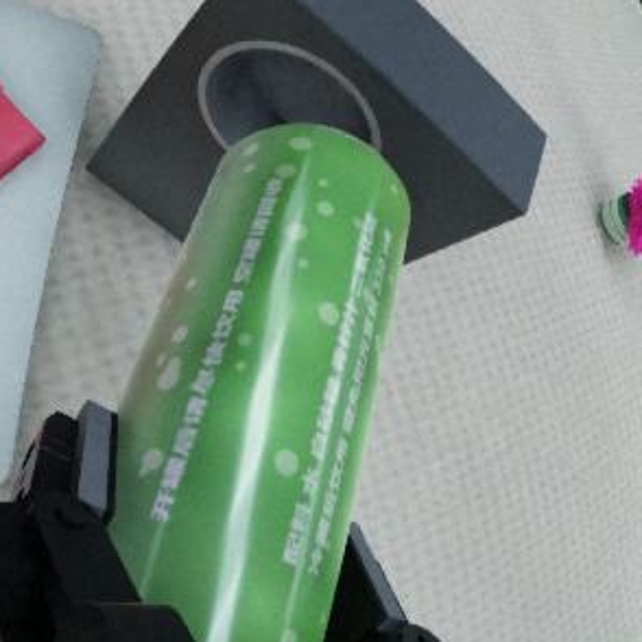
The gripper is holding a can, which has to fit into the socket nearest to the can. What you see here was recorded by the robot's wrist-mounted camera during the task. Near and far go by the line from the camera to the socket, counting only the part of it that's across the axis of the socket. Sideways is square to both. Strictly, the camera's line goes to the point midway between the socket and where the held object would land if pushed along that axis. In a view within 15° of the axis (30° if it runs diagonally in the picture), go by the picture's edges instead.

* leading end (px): [316, 186]
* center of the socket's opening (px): [285, 123]
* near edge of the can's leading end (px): [352, 131]
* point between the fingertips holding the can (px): [208, 504]
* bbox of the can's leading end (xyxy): [233, 119, 401, 243]
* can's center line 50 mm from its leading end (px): [272, 330]
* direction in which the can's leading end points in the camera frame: [0.23, -0.81, 0.54]
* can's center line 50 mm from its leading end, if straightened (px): [239, 326]
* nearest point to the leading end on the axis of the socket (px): [248, 180]
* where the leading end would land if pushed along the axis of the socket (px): [350, 126]
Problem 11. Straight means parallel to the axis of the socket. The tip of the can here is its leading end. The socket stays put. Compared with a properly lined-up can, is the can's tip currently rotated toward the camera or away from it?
The tip is rotated 7° away from the camera.
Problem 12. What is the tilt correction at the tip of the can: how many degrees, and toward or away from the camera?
7° toward the camera
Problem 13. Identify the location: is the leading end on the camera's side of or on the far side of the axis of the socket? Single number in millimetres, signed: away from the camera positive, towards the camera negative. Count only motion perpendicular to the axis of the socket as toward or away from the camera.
-14.6
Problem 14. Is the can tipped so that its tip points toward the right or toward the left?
Its tip points toward the left.
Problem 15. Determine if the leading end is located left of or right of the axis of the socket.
right
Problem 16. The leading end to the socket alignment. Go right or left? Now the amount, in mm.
left, 18.1 mm
